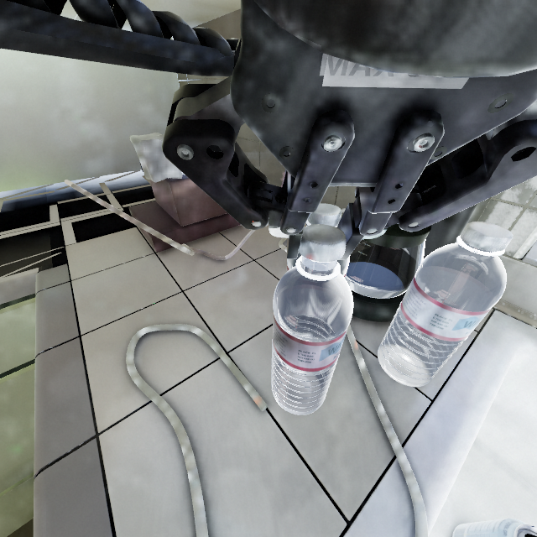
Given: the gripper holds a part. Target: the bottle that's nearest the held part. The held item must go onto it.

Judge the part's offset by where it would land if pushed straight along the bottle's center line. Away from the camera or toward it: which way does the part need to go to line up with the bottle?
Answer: away
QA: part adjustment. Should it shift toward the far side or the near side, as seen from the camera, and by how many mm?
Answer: Far side, 7 mm
